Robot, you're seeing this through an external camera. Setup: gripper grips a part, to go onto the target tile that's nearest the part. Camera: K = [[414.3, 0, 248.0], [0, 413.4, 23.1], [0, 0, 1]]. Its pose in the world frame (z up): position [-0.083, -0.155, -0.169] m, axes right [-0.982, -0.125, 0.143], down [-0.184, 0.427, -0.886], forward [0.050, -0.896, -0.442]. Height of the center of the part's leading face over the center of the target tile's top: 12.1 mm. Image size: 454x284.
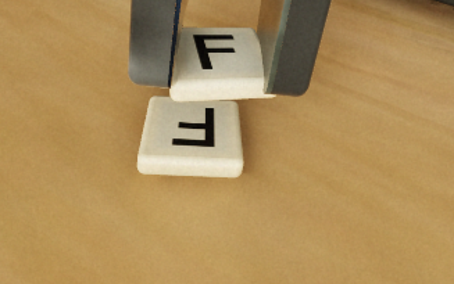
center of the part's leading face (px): x=216, y=69
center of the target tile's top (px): x=193, y=125
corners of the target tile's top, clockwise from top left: x=150, y=92, x=238, y=98, x=245, y=164, x=135, y=159
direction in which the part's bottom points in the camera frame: [-0.15, 0.87, 0.47]
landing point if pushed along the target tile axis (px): x=210, y=120

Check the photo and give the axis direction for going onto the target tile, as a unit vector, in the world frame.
[0.00, 0.00, -1.00]

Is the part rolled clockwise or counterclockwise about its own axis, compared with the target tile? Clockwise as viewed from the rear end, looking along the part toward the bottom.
counterclockwise

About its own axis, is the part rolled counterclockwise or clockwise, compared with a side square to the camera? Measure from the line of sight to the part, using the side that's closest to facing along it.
counterclockwise

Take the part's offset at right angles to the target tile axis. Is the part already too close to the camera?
No

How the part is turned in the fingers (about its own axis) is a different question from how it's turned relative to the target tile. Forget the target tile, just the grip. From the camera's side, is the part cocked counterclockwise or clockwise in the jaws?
counterclockwise

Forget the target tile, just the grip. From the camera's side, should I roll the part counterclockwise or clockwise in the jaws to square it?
clockwise

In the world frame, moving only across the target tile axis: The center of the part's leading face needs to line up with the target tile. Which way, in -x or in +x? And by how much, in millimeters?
+x, 2.8 mm

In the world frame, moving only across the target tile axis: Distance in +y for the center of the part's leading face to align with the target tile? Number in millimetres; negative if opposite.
+2.3

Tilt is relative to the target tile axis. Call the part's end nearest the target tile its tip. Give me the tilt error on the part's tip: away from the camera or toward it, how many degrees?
Away from the camera, 2°

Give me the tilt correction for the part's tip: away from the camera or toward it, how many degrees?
Toward the camera, 2°
